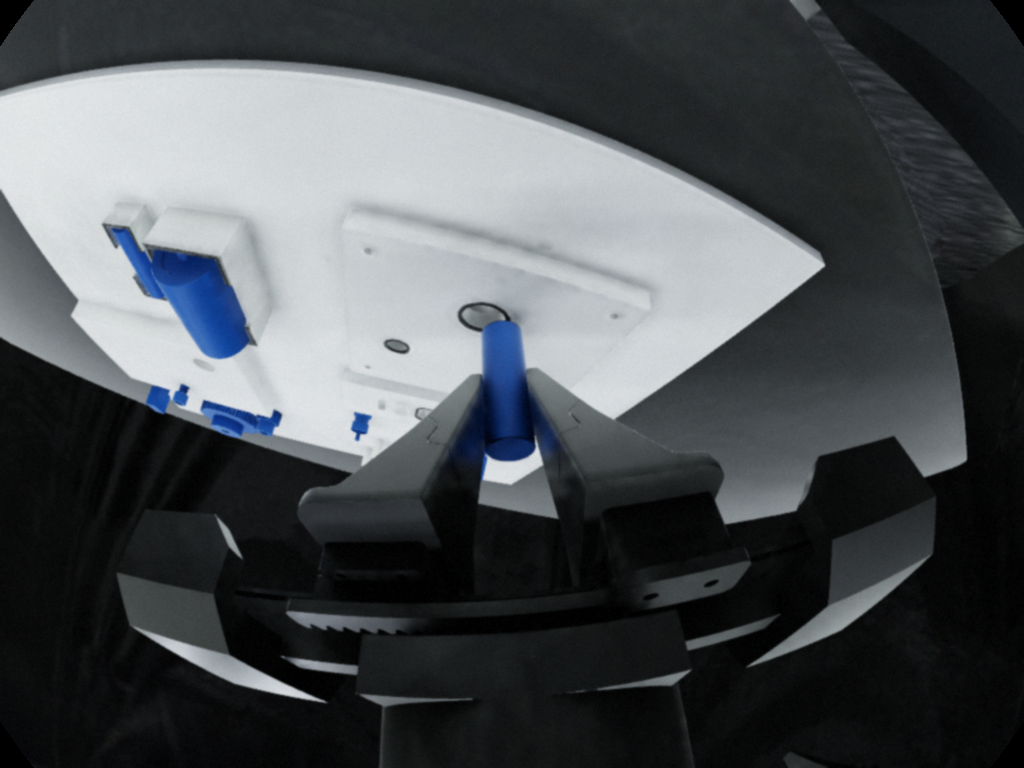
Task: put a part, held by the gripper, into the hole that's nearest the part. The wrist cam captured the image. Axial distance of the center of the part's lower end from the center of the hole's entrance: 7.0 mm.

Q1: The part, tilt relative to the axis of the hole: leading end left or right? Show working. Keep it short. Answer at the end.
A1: Leading end at (501, 334)
30 mm back along its center line: (506, 399)
If it were straight, that would be at (491, 408)
The difference has a component of 12.7 px right
At about 2.98 px/mm, that's 12.7 / 2.98 = 4.3 mm
Its back end leans asin(4.3 / 30) = 8° that way, so its leading end points left
So: left
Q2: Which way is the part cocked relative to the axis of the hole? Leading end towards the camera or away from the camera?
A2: away
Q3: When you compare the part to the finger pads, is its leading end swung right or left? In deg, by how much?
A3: 0°
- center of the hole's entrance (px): (483, 318)
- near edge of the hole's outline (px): (485, 305)
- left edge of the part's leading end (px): (480, 333)
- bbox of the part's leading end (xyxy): [480, 319, 522, 348]
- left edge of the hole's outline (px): (461, 315)
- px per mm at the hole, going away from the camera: 1.5
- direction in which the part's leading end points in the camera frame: [-0.07, -0.79, 0.61]
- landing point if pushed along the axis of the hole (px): (503, 319)
